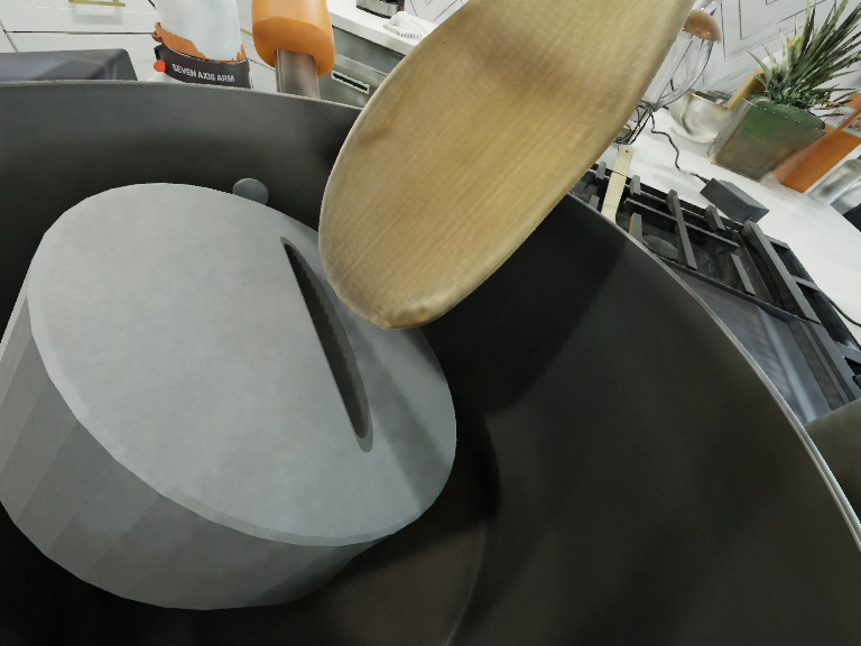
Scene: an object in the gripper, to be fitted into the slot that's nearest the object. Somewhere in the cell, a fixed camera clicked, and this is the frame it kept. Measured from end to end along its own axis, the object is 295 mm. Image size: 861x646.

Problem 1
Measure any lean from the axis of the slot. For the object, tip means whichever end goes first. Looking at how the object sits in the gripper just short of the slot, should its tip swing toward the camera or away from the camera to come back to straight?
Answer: Its tip should swing 8° away from the camera.
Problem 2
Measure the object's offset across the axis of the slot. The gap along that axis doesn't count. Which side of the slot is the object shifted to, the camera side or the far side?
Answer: The far side, 7.1 mm.
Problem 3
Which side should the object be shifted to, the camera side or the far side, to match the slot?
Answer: The camera side, 7.1 mm.
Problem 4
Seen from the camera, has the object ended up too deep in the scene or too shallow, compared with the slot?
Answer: Too deep
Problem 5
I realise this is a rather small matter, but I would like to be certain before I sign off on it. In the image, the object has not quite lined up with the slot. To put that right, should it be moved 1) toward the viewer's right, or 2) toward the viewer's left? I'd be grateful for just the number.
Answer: 1
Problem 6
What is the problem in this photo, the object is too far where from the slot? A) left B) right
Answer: A
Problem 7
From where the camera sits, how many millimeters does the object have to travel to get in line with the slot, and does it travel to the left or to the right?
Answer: 3.9 mm, to the right
